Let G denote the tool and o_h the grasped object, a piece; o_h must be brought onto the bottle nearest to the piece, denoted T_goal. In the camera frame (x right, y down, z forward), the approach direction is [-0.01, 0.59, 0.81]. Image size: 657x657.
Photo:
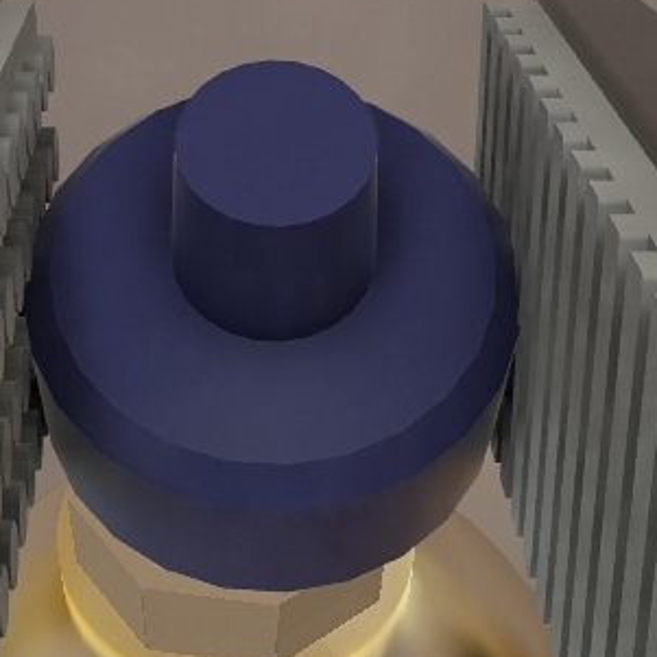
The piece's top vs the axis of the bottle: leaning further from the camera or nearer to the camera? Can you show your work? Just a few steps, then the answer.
If it were straight, the piece would be seen about 39° from end-on
It's seen about 29° from end-on
Its top leans 39 - 29 = 10° nearer to the camera, so its leading end points further from the camera
So: nearer

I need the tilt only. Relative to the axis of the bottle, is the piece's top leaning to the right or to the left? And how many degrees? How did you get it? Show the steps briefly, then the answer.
Leading end at (271, 382)
20 mm back along its center line: (275, 167)
If it were straight, that would be at (275, 110)
The difference has a component of 0.1 px to the left
At about 21.93 px/mm, that's 0.1 / 21.93 = 0.0 mm
Its top leans asin(0.0 / 20) = 0° that way
So: 0°
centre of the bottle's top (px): (237, 463)
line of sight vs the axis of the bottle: 36°
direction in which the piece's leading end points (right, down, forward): [-0.01, 0.45, 0.90]
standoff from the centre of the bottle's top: 7.3 mm
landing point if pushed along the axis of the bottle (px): (270, 460)
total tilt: 10°
